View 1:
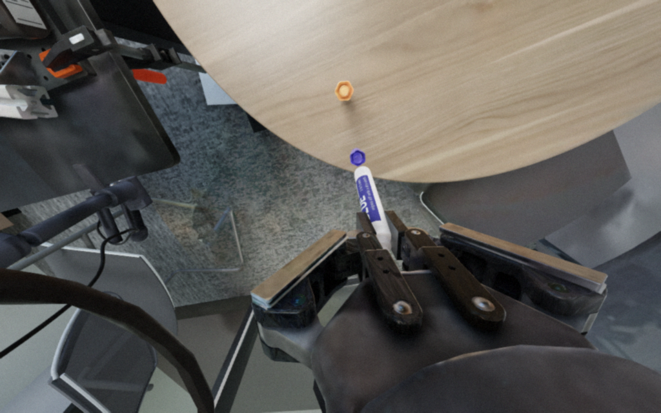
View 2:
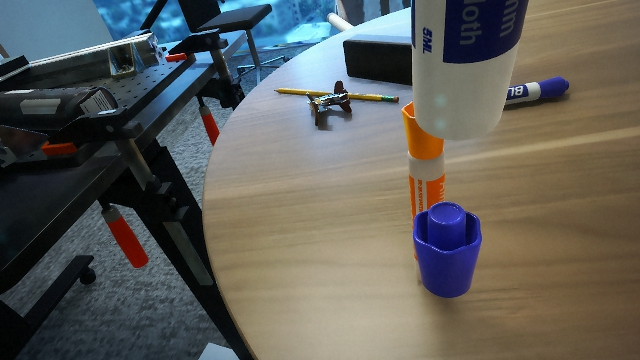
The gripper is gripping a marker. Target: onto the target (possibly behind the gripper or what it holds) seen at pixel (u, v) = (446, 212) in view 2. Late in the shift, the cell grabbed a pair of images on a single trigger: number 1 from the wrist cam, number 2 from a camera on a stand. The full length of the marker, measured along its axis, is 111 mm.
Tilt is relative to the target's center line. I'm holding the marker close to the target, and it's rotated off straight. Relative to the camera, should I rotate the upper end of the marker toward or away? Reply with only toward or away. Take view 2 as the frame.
away
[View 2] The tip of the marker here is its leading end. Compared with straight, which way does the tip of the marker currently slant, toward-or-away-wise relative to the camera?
Away from the camera
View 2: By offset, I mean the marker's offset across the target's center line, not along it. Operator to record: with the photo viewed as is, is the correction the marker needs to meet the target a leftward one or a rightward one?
Leftward
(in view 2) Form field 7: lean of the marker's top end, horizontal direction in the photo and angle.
Right, 3°
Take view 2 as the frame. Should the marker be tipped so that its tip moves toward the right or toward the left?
Its tip should move toward the right.
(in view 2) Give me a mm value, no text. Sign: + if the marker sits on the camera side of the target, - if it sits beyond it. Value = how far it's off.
5.7
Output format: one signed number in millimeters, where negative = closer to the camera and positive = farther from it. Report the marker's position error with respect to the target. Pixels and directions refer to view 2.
-5.7
